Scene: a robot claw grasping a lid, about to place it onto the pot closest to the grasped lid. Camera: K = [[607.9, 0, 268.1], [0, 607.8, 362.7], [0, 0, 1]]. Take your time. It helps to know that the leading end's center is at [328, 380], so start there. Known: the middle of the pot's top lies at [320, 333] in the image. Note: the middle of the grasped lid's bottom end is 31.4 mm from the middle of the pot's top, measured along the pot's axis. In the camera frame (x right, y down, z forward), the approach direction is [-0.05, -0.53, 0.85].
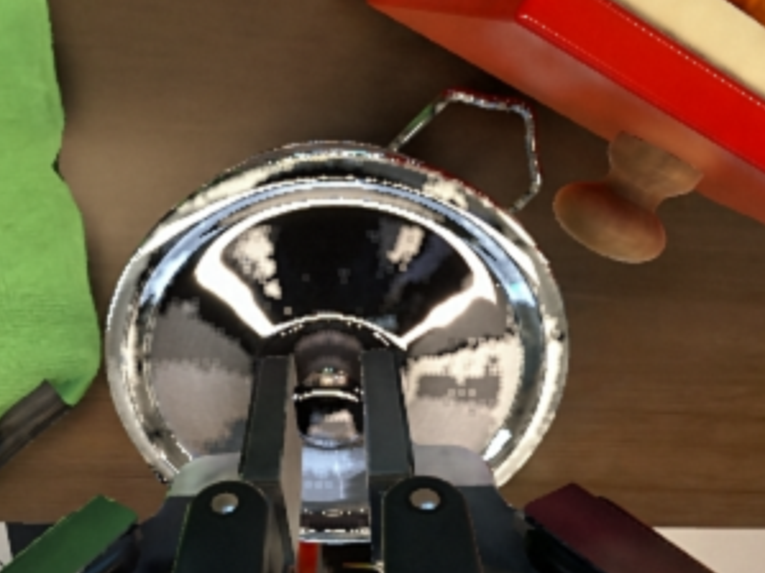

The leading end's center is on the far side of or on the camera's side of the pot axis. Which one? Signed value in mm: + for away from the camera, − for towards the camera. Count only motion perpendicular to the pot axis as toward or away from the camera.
-6.1
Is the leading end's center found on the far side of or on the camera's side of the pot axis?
Camera's side
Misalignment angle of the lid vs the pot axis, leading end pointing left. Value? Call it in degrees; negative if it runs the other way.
-7
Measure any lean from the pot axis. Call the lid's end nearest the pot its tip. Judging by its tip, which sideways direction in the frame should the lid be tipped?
Left
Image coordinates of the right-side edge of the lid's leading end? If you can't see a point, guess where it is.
[567, 338]
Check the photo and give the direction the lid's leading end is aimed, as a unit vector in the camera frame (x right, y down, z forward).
[0.08, -0.53, 0.84]
